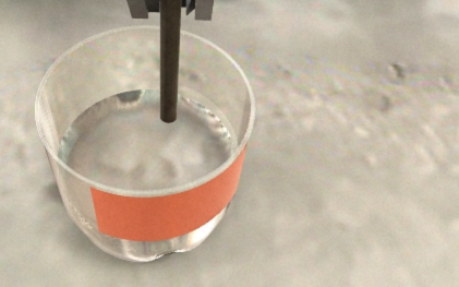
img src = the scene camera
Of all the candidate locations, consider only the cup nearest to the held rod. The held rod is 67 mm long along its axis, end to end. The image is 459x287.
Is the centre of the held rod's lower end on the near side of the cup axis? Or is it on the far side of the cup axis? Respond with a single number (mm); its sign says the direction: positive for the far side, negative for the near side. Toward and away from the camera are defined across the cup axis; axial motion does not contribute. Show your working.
Bottom at (168, 117), cup at (145, 98)
Gap along the axis ≈ 1.5 mm
Pushed straight in, it lands at (168, 120)
Its miss has a component of 22.1 px to the near side
Scale that way ≈ 2.91 px/mm
Offset = 22.1 / 2.91 = 7.6 mm
Answer: -7.6

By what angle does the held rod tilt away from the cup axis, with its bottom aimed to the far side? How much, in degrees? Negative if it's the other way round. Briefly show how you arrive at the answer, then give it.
If it were straight, the held rod would be seen about 39° from end-on
It's seen about 39° from end-on
Its tail end leans 39 - 39 = 0°
Answer: 0

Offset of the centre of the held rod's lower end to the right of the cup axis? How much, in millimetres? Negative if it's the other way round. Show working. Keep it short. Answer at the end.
Bottom at (168, 117), cup at (145, 98)
Gap along the axis ≈ 1.5 mm
Pushed straight in, it lands at (168, 120)
Its miss has a component of 22.6 px right
Scale that way ≈ 3.77 px/mm
Offset = 22.6 / 3.77 = 6.0 mm
Answer: 6.0

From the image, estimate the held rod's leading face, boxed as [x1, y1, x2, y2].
[160, 110, 176, 123]

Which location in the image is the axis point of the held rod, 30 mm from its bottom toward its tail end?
(169, 27)

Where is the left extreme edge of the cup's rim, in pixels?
(39, 98)

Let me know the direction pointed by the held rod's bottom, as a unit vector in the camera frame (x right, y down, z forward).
[-0.02, 0.60, 0.80]
